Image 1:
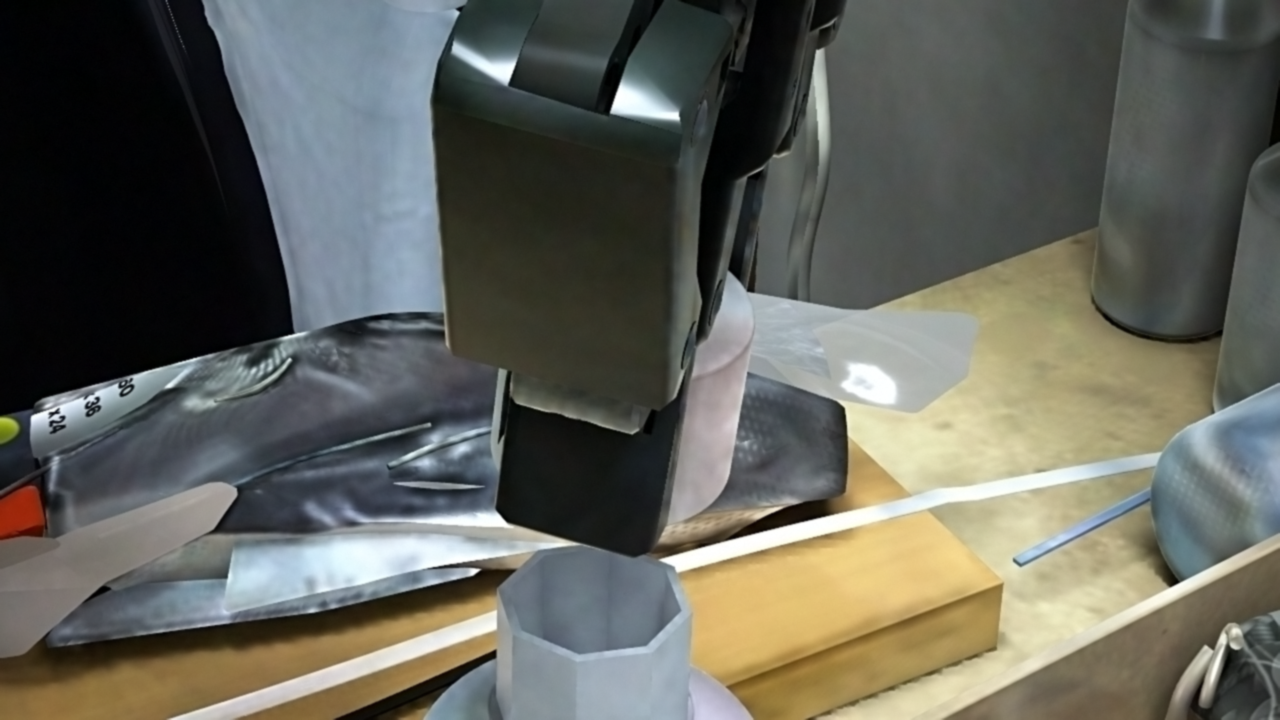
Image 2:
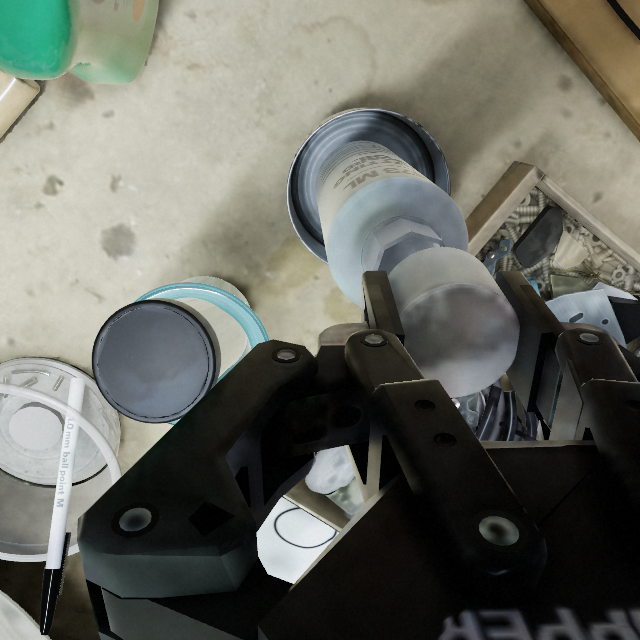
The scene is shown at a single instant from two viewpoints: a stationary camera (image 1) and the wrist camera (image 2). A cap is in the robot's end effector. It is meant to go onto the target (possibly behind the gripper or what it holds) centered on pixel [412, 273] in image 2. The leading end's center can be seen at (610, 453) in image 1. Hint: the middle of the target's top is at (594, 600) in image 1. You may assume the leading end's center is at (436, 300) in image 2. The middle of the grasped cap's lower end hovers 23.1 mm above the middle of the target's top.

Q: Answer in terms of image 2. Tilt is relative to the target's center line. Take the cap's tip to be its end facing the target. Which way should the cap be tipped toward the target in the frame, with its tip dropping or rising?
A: dropping
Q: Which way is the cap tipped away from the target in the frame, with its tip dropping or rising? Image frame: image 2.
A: rising
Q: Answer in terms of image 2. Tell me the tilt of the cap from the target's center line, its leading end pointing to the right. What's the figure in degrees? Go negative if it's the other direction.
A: 1
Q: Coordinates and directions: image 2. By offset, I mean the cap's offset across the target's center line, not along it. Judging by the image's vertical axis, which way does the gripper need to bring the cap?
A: Up
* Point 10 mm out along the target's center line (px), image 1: (596, 542)
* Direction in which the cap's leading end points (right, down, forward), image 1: [-0.12, 0.79, 0.60]
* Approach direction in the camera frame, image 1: [-0.03, 0.82, 0.57]
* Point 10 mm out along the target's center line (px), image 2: (418, 283)
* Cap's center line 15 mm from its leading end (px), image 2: (447, 324)
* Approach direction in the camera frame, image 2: [-0.04, -0.36, 0.93]
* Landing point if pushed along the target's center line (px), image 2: (421, 275)
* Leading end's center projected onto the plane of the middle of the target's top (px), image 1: (606, 589)
